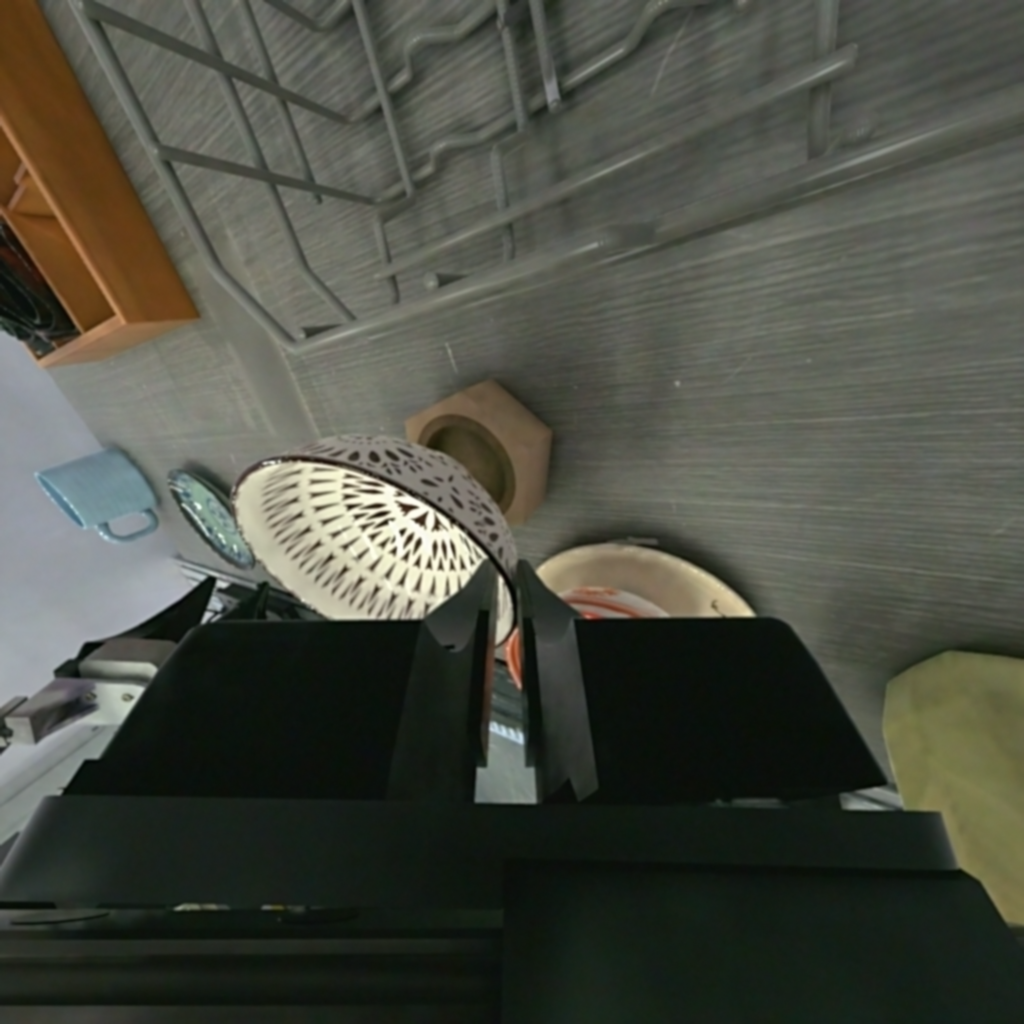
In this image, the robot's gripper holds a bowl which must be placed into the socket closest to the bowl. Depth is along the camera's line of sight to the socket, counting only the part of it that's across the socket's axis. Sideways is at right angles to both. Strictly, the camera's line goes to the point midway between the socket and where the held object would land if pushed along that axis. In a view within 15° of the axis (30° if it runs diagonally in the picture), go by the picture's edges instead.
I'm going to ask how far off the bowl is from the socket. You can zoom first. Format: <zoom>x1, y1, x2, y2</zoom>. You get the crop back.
<zoom>260, 300, 600, 640</zoom>
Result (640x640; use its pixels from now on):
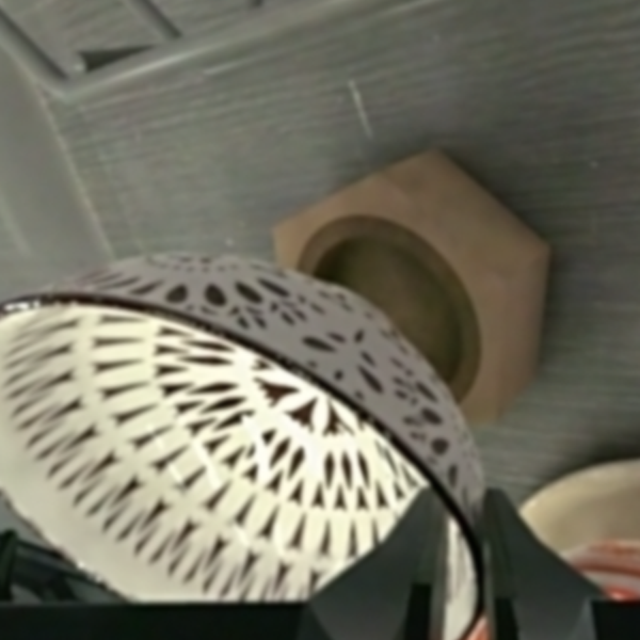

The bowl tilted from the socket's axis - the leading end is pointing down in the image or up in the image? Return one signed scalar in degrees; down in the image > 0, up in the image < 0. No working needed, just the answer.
-15

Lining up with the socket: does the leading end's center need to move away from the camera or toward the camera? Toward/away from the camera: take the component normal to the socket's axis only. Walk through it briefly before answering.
Leading end at (331, 353), socket at (382, 324)
Gap along the axis ≈ 26.1 mm
Pushed straight in, it lands at (384, 316)
Its miss has a component of 6.7 px toward the camera
Scale that way ≈ 2.43 px/mm
Offset = 6.7 / 2.43 = 2.8 mm
So: away

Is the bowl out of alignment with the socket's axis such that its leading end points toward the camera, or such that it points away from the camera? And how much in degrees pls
3° away

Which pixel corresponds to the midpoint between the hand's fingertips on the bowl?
(472, 479)

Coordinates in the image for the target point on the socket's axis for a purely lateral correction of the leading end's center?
(330, 362)
